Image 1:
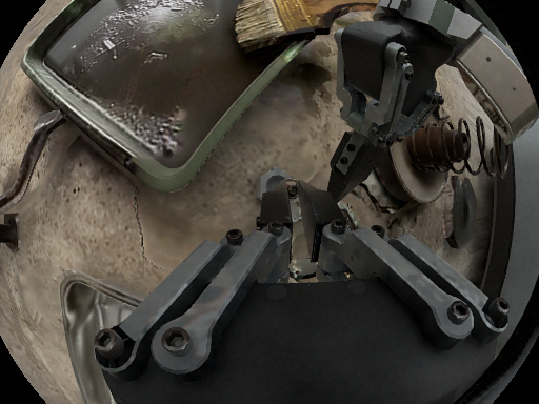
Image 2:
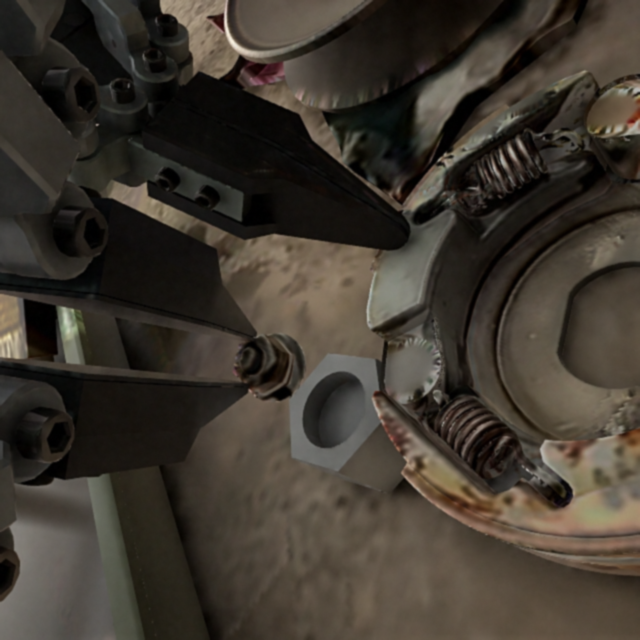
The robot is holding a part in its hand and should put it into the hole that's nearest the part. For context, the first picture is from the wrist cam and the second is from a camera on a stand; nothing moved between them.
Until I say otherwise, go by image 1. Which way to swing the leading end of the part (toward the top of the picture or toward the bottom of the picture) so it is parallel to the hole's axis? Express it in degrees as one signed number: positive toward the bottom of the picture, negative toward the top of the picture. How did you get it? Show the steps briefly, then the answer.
Leading end at (289, 188)
10 mm back along its center line: (292, 192)
If it were straight, that would be at (294, 187)
The difference has a component of 4.8 px toward the bottom of the picture
At about 1.59 px/mm, that's 4.8 / 1.59 = 3.0 mm
Its tail end leans asin(3.0 / 10) = 17° that way, so its leading end points toward the top of the picture
Answer: 17

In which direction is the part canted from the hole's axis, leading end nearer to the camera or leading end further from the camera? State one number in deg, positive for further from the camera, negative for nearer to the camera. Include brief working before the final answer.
Leading end at (289, 188)
10 mm back along its center line: (292, 192)
If it were straight, that would be at (294, 187)
The difference has a component of 3.2 px nearer to the camera
At about 1.49 px/mm, that's 3.2 / 1.49 = 2.1 mm
Its tail end leans asin(2.1 / 10) = 12° that way, so its leading end points further from the camera
Answer: 12

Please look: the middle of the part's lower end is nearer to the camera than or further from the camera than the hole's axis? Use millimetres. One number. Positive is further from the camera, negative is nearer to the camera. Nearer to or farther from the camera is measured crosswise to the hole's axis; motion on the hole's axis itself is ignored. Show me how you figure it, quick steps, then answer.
Image 1: leading end at (289, 188), hole at (277, 186)
Image 2: leading end at (275, 367), hole at (332, 408)
Let g be the gap along the axis, d the offset away from image 1's camera, and s the offset downward in image 1
s ≈ 2.3 mm
In image 1 it looks 7.7 mm out along the axis: 0.28 g + 0.96 d - 0.02 s = 7.7
In image 2 it looks 14.6 mm out along the axis: 0.7 g + 0.25 d - 0.67 s = 14.6
Solving: g = 22.5 mm, d = 1.5 mm
Answer: 1.5

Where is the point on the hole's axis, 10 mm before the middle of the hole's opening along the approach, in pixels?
(281, 186)

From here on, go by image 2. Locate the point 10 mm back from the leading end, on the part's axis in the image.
(251, 360)

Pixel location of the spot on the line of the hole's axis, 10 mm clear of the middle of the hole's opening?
(304, 394)

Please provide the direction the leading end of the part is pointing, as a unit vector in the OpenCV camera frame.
[0.42, 0.22, 0.88]

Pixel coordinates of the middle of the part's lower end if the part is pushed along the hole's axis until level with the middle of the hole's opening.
(341, 403)

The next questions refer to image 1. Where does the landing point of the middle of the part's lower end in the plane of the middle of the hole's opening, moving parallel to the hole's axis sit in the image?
(279, 189)
